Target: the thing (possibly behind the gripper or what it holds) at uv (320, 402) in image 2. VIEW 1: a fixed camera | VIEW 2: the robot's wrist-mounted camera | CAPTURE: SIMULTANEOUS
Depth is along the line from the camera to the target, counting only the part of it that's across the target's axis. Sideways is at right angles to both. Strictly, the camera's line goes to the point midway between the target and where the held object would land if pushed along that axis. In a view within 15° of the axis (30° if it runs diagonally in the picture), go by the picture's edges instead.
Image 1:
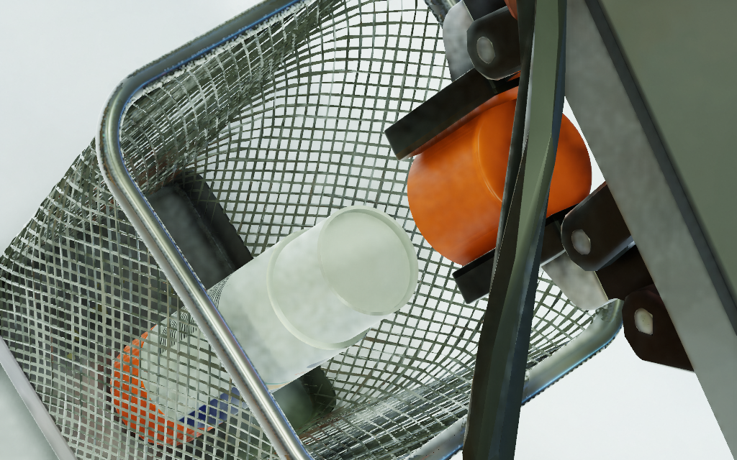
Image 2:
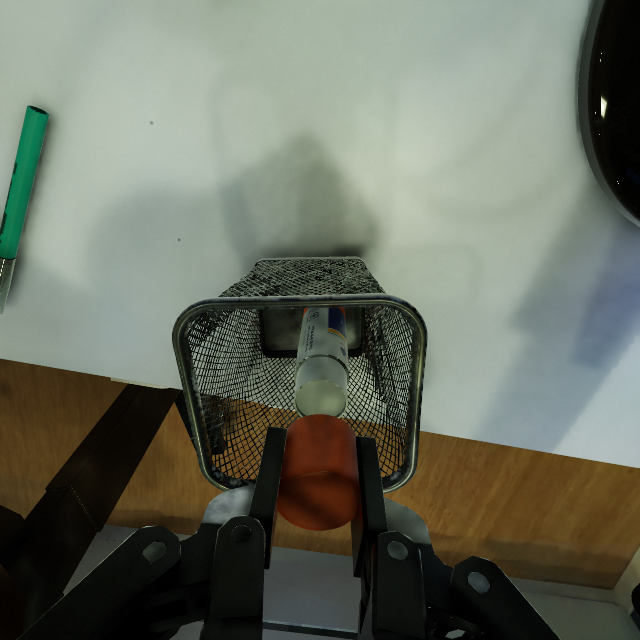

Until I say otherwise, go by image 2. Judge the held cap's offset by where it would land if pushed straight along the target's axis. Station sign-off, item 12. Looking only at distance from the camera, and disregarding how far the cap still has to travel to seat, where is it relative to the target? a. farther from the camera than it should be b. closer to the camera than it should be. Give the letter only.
b
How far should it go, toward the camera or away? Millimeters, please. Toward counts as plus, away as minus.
-5.1 mm
